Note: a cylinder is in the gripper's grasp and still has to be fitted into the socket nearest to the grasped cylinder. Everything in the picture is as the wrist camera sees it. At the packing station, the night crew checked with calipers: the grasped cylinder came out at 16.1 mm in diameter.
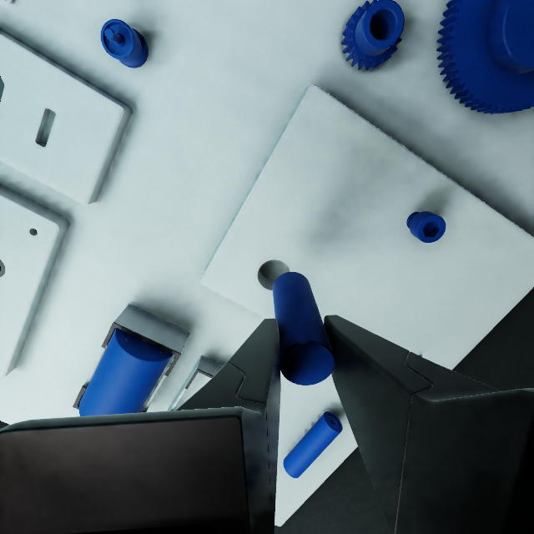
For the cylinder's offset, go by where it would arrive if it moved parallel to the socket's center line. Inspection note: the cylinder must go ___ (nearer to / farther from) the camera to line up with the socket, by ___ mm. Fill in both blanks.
Farther from, 4.0 mm

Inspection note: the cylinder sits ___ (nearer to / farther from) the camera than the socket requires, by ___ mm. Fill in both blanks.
Nearer to, 4.0 mm

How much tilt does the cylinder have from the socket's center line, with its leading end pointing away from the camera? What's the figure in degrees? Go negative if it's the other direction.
-1
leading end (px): (291, 288)
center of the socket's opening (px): (274, 275)
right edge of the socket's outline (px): (290, 273)
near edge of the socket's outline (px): (272, 260)
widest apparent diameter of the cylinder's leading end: 38 px
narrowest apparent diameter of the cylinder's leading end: 33 px
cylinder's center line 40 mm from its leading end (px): (303, 345)
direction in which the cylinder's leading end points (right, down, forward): [-0.03, -0.38, 0.92]
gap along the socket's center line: 25.3 mm
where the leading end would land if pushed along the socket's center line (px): (287, 266)
